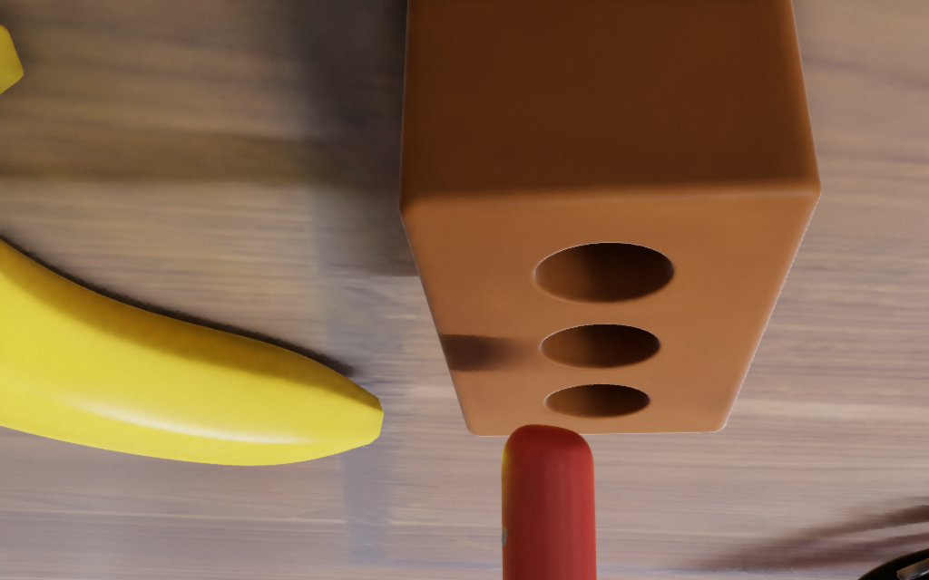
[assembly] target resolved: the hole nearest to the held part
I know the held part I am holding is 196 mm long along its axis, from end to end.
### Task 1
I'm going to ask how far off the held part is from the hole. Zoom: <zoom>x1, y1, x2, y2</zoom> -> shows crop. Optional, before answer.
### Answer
<zoom>340, 230, 690, 580</zoom>
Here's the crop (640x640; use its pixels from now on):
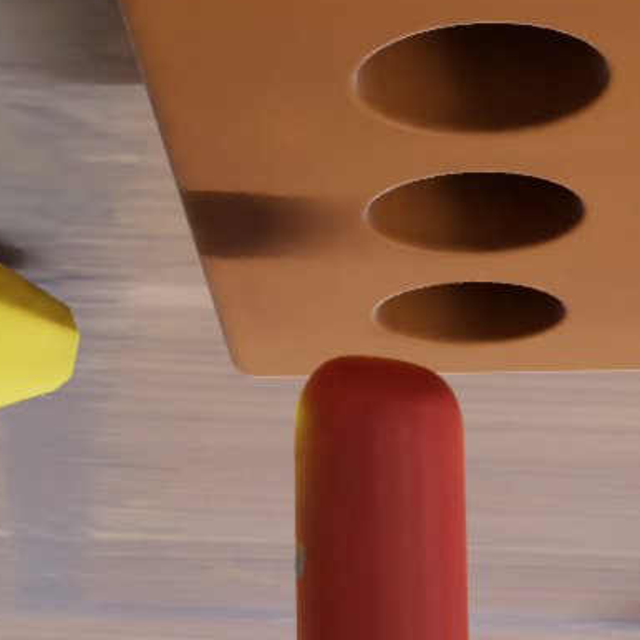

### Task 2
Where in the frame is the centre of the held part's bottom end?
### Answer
[377, 364]

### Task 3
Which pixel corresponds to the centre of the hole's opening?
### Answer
[473, 215]

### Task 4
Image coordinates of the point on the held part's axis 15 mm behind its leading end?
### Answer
[366, 528]

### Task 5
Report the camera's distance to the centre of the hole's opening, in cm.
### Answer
17.6 cm

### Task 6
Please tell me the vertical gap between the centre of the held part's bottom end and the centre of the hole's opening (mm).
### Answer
13.8 mm

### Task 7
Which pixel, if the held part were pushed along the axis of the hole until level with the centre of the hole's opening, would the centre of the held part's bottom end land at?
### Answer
[374, 223]

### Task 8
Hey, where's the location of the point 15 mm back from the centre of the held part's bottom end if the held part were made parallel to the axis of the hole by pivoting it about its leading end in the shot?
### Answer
[381, 529]

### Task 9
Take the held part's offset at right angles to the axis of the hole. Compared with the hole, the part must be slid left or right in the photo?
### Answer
Right

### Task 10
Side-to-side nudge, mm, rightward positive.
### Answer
9.3 mm

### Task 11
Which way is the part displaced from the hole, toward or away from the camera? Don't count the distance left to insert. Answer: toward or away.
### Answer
away

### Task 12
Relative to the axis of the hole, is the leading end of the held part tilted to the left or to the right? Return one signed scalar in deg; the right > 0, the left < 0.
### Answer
+5

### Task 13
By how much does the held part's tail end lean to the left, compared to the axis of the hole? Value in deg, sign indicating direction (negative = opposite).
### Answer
+5

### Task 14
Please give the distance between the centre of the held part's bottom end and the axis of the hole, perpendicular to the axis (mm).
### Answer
9.3 mm
